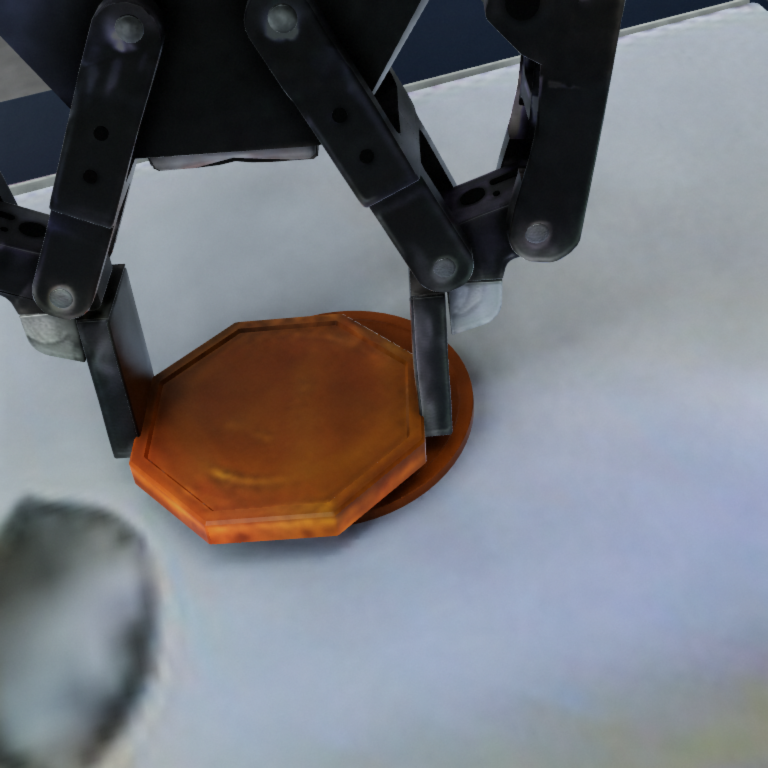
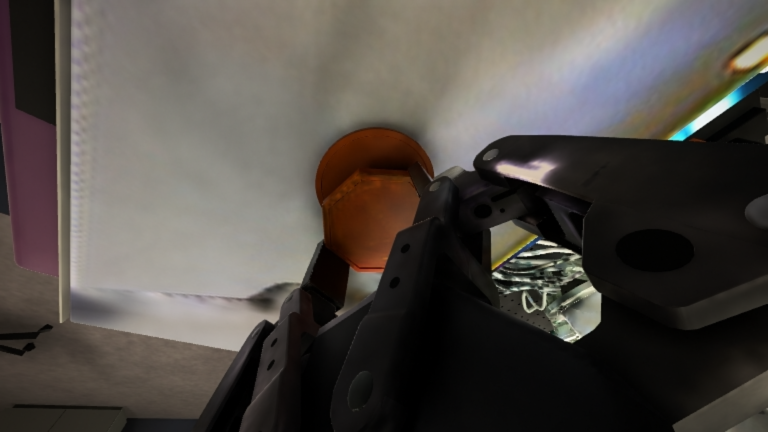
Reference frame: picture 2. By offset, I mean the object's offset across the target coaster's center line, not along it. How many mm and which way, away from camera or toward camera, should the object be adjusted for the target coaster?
17 mm toward the camera.
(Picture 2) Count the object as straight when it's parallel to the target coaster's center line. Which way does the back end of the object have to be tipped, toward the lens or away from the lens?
Away from the lens
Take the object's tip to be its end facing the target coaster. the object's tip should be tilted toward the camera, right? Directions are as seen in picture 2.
yes
